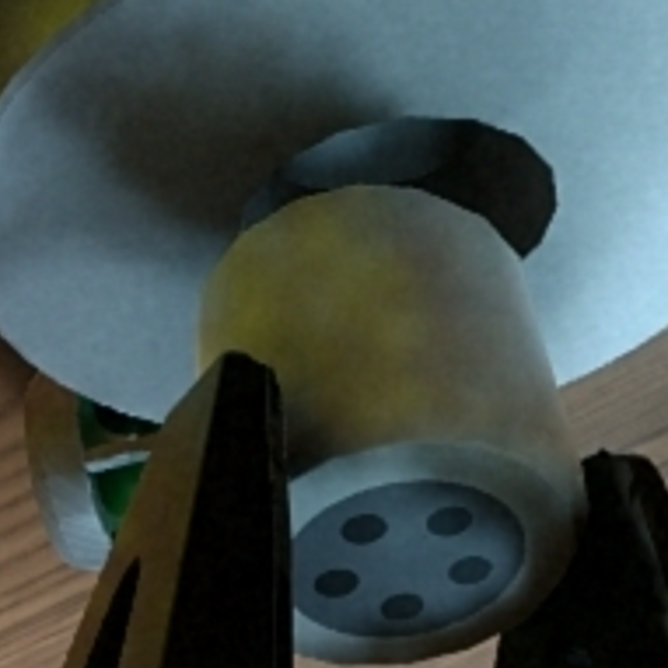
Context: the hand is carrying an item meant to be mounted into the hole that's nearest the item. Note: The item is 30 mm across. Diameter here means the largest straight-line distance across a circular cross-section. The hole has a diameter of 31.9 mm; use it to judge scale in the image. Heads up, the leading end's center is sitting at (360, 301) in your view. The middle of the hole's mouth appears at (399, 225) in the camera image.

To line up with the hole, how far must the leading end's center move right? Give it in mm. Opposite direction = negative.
5.2

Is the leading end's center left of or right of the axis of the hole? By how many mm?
5.2 mm left

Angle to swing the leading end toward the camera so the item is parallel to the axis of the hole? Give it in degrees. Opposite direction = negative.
13

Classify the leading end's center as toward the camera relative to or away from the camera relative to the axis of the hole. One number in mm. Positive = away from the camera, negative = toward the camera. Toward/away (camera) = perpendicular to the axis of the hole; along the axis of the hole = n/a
-4.6

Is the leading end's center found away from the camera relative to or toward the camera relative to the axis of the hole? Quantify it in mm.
4.6 mm toward
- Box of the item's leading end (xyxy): [202, 177, 513, 410]
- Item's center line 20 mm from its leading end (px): (388, 465)
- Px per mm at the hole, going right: 10.1
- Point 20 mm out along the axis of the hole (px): (438, 397)
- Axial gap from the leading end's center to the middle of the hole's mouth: 11.0 mm
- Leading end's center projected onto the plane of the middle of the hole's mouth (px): (342, 208)
